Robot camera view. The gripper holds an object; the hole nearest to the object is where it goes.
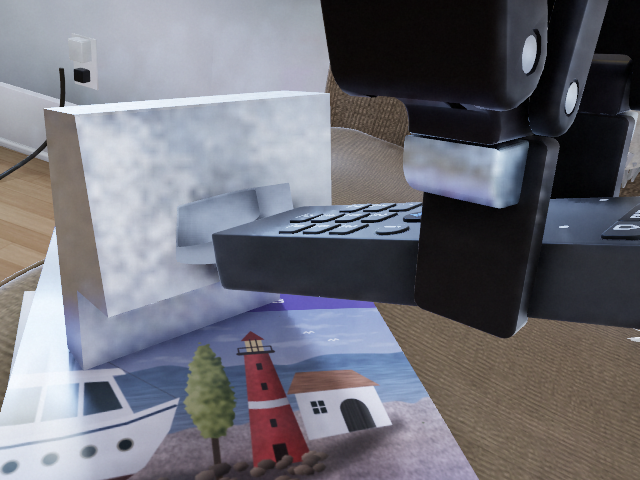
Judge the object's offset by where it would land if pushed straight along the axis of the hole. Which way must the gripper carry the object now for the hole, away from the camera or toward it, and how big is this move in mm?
Toward the camera, 10.7 mm.
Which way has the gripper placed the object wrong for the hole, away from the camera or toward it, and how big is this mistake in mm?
Away from the camera, 10.7 mm.
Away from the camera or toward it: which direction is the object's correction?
Toward the camera.
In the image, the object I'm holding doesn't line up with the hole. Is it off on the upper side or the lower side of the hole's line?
lower
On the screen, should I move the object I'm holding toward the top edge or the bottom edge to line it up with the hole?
top
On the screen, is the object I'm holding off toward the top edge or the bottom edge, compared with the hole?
bottom
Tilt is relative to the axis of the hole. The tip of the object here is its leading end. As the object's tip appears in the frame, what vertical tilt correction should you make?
Tip tilted up
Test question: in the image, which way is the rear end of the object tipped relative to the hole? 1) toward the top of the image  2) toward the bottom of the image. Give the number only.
1
